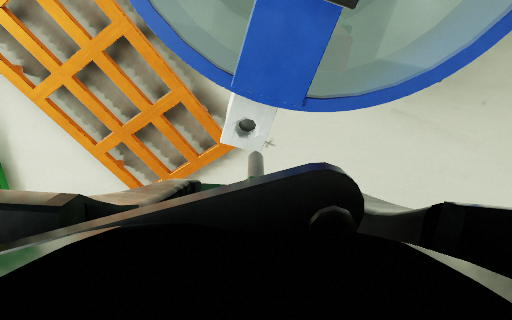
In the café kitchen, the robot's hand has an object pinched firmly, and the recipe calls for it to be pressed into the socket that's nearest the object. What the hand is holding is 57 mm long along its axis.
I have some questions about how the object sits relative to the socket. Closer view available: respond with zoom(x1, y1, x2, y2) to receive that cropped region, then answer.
zoom(210, 80, 330, 200)
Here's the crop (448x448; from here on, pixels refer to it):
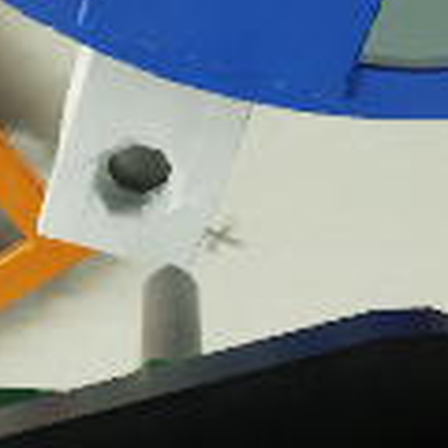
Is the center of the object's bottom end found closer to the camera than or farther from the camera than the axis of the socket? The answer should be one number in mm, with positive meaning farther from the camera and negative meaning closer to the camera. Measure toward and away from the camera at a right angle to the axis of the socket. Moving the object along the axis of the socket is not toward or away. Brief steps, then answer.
Leading end at x=170, y=271, socket at x=139, y=180
Gap along the axis ≈ 8.1 mm
Pushed straight in, it lands at x=170, y=233
Its miss has a component of 51.9 px farther from the camera
Scale that way ≈ 7.89 px/mm
Offset = 51.9 / 7.89 = 6.6 mm
=> 6.6
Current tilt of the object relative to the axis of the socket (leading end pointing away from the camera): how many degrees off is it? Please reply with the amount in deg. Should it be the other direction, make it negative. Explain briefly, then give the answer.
Leading end at x=170, y=271
10 mm back along its center line: x=170, y=317
If it were straight, that would be at x=170, y=324
The difference has a component of 7.1 px closer to the camera
At about 8.24 px/mm, that's 7.1 / 8.24 = 0.9 mm
Its rear end leans asin(0.9 / 10) = 5° that way, so its leading end points farther from the camera
=> 5
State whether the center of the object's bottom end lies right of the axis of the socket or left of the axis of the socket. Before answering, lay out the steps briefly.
Leading end at x=170, y=271, socket at x=139, y=180
Gap along the axis ≈ 8.1 mm
Pushed straight in, it lands at x=170, y=233
Its miss has a component of 31.6 px right
Scale that way ≈ 9.03 px/mm
Offset = 31.6 / 9.03 = 3.5 mm
=> Right
